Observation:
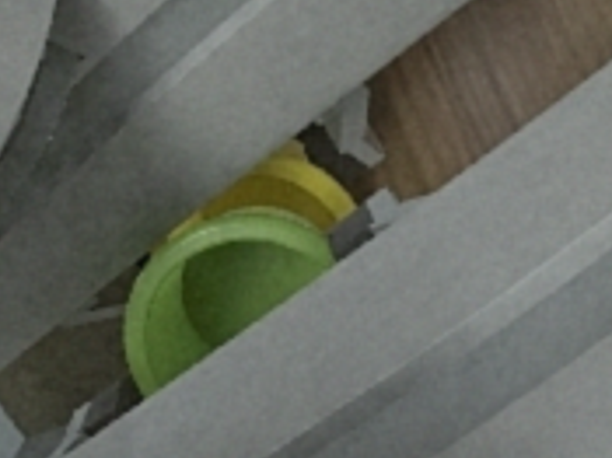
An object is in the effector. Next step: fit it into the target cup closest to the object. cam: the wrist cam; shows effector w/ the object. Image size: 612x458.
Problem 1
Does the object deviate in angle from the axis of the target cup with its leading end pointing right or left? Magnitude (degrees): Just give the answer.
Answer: left, 0.9°
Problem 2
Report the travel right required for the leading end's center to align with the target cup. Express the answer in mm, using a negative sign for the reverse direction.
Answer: -2
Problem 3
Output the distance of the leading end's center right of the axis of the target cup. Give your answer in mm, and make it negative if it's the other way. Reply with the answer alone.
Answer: 2
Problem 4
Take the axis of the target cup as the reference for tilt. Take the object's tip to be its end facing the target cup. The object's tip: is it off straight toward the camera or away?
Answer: Away, by 11.1°.
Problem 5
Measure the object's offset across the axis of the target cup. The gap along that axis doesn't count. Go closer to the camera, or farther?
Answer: Closer.
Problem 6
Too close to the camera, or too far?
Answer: Too far.
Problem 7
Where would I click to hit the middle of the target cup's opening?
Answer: (257, 260)
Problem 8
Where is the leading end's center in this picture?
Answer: (260, 287)
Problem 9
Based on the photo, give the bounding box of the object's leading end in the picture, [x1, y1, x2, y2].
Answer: [177, 206, 343, 365]
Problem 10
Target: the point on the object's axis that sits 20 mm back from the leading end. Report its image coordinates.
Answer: (255, 315)
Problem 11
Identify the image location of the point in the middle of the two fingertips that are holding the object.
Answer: (249, 329)
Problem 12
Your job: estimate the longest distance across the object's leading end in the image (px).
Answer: 167 px
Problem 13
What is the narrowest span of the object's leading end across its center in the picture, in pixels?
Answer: 158 px
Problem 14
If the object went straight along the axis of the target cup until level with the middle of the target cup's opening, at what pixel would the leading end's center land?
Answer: (264, 270)
